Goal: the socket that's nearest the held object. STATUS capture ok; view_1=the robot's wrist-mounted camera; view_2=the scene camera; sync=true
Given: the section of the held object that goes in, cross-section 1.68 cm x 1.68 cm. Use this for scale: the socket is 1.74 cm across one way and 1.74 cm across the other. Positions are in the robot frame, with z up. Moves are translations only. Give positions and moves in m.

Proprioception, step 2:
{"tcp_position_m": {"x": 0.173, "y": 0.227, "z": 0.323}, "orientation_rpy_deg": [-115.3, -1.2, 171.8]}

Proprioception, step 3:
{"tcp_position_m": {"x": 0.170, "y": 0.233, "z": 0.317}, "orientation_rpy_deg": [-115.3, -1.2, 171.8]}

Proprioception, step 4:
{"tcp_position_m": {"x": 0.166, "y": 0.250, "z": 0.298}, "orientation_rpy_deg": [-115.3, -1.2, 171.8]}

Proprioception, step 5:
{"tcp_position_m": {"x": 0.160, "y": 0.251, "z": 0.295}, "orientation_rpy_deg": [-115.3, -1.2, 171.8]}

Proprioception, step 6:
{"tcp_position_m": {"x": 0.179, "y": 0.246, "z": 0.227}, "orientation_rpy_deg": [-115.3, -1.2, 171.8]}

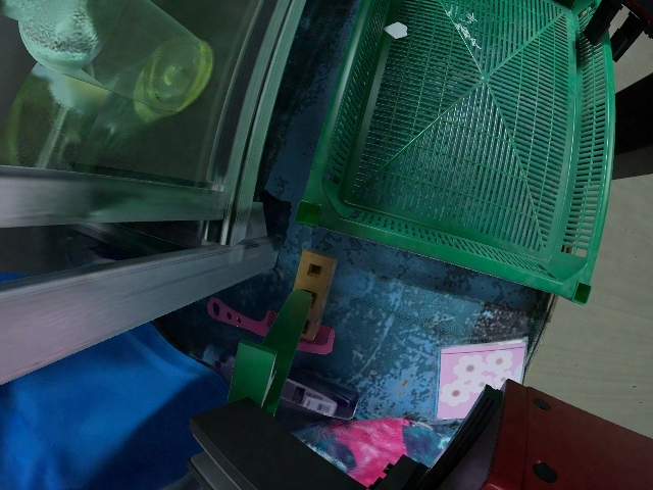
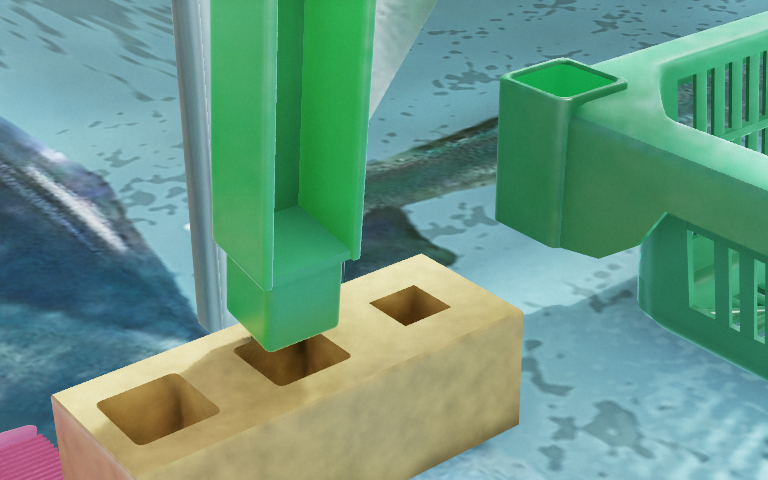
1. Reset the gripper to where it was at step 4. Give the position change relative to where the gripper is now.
{"x": -0.013, "y": 0.004, "z": 0.071}
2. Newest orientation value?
[-115.3, -1.2, 171.8]
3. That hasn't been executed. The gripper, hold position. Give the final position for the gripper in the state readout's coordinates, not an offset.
{"x": 0.179, "y": 0.246, "z": 0.227}
